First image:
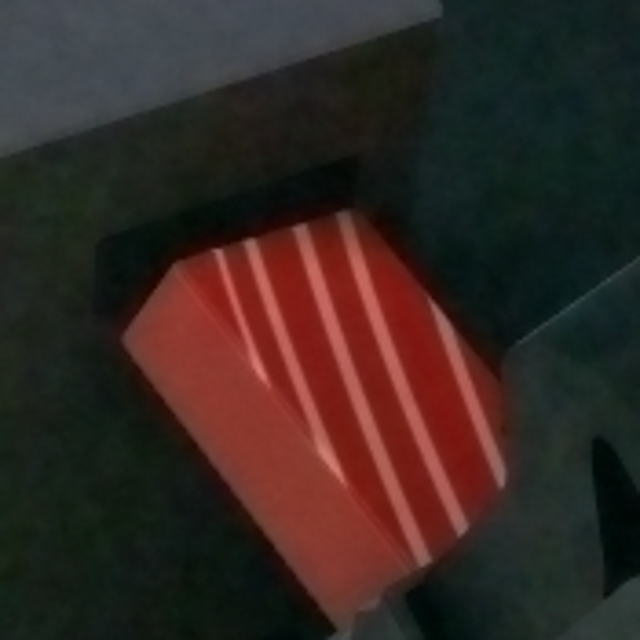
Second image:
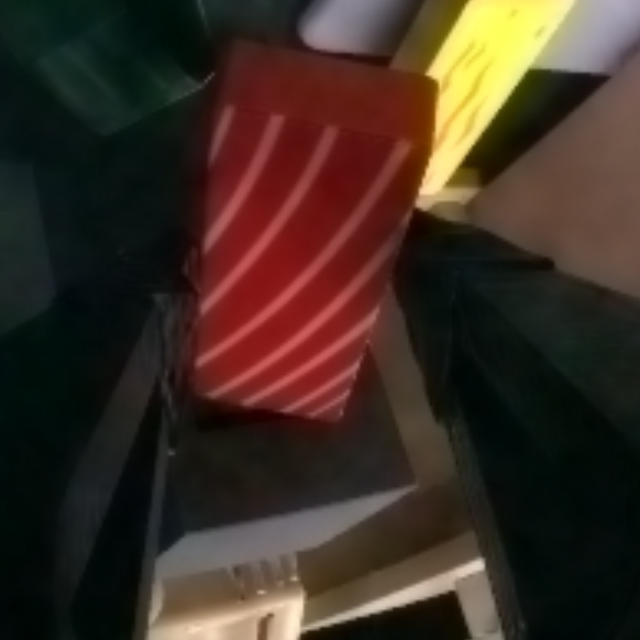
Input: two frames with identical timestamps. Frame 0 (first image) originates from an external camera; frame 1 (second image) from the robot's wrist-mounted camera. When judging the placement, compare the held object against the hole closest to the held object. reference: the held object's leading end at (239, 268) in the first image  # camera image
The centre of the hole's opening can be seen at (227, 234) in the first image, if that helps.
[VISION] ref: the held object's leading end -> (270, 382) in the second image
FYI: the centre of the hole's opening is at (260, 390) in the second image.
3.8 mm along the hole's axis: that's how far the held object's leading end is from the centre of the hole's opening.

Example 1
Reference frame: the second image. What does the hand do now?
Tilt the held object's back end 14.0° right and 3.0° down in the image, pivoting on its leading end. Twist it 27.0° counterclockwise, as seen from its back end. Then guide it straight in.
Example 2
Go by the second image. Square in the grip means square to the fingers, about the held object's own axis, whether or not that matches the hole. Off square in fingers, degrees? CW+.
+12.7°
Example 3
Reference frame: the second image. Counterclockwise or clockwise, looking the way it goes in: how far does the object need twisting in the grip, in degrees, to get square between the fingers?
counterclockwise, 12.7 degrees
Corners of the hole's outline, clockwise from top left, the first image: (95, 240), (361, 151), (350, 228), (92, 317)
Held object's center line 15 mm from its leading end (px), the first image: (339, 397)
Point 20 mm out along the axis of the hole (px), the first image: (319, 412)
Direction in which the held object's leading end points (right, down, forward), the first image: [-0.61, -0.66, 0.44]
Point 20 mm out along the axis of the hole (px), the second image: (301, 345)
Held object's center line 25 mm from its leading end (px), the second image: (285, 311)
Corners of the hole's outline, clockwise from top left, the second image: (181, 369), (317, 349), (336, 409), (198, 433)
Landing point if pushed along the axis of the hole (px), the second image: (262, 390)
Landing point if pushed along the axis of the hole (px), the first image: (222, 236)
